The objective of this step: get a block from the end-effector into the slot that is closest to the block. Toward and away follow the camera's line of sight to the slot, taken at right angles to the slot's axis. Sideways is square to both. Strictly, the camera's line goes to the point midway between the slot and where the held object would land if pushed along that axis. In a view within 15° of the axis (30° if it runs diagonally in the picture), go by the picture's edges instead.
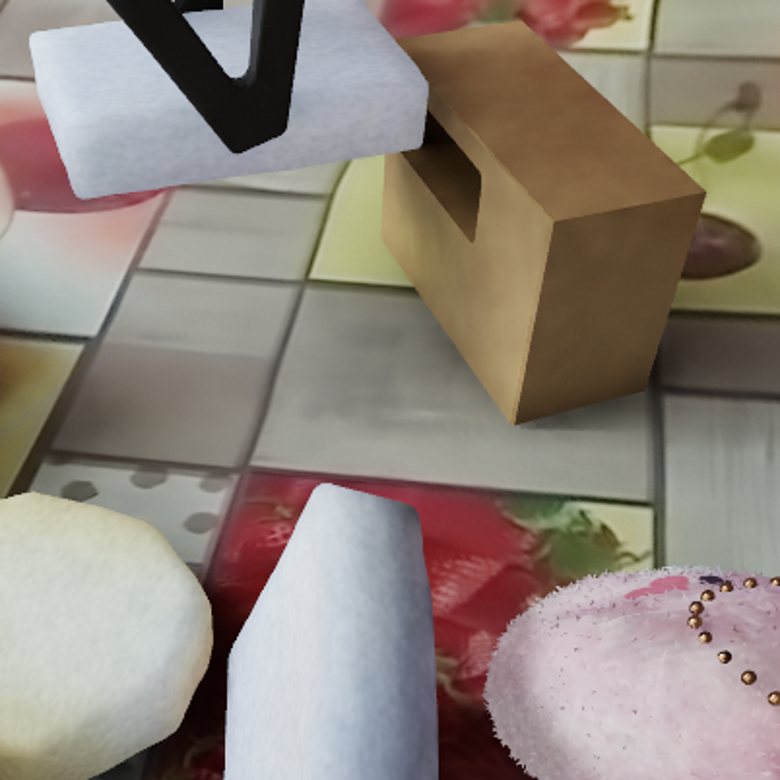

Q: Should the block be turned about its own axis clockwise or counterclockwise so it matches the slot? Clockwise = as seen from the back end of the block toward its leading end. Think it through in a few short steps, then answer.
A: Across its leading end, its midline runs from (389, 102) to (395, 33)
Matched to the slot, that would run from (389, 102) to (394, 32)
So it's rolled about 2° clockwise
So: Counterclockwise
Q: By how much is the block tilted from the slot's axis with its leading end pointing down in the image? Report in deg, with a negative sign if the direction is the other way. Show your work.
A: Leading end at (392, 68)
50 mm back along its center line: (207, 92)
If it were straight, that would be at (207, 97)
The difference has a component of 4.8 px up in the image
At about 4.73 px/mm, that's 4.8 / 4.73 = 1.0 mm
Its back end leans asin(1.0 / 50) = 1° that way, so its leading end points down in the image
So: 1
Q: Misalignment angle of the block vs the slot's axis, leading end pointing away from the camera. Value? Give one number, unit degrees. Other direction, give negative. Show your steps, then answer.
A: If it were straight, the block would be seen about 69° from end-on
It's seen about 69° from end-on
Its back end leans 69 - 69 = 0°
So: 0
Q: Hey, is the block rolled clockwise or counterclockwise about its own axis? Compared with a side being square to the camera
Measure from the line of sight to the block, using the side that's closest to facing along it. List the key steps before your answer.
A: Across its leading end, its midline runs from (389, 102) to (395, 33)
Square to the camera, that would run from (394, 105) to (390, 30)
So it's rolled about 25° clockwise
So: Clockwise
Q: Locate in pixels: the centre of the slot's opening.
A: (437, 161)
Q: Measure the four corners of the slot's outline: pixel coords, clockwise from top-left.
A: (402, 80), (483, 174), (473, 246), (398, 150)
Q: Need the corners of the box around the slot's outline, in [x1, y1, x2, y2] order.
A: [398, 80, 483, 246]
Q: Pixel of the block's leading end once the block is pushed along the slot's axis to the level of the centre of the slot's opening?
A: (414, 65)
